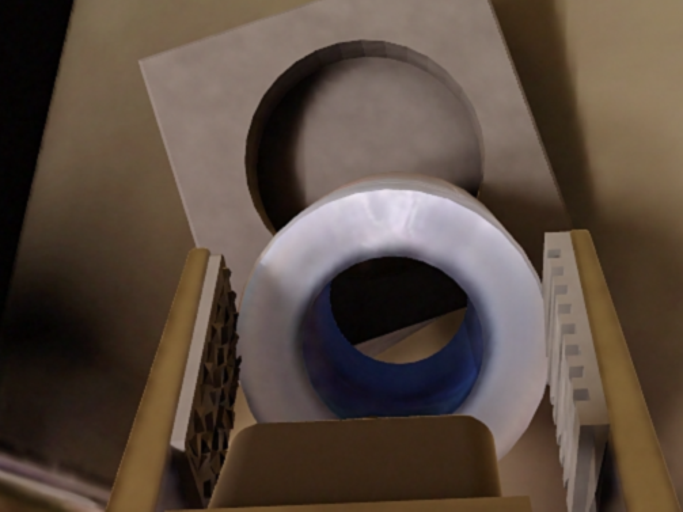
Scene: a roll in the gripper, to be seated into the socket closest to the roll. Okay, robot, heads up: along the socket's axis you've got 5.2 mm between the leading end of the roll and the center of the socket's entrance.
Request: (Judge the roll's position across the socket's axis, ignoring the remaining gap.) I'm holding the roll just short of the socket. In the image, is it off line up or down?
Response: down
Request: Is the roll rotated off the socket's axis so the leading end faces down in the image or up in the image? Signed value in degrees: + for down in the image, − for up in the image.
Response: -10
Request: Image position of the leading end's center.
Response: (398,295)
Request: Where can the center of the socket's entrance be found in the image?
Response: (364,156)
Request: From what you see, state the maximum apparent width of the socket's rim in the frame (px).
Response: 241
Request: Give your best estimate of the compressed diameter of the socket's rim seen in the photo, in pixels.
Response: 236
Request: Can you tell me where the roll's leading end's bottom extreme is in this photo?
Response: (399,417)
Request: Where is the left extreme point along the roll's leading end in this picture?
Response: (274,295)
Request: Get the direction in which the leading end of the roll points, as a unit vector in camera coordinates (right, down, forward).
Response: [0.01, -0.05, 1.00]
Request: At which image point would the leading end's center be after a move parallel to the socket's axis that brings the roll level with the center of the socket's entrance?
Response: (399,295)
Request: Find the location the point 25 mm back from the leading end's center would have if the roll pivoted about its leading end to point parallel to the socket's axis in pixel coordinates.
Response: (394,293)
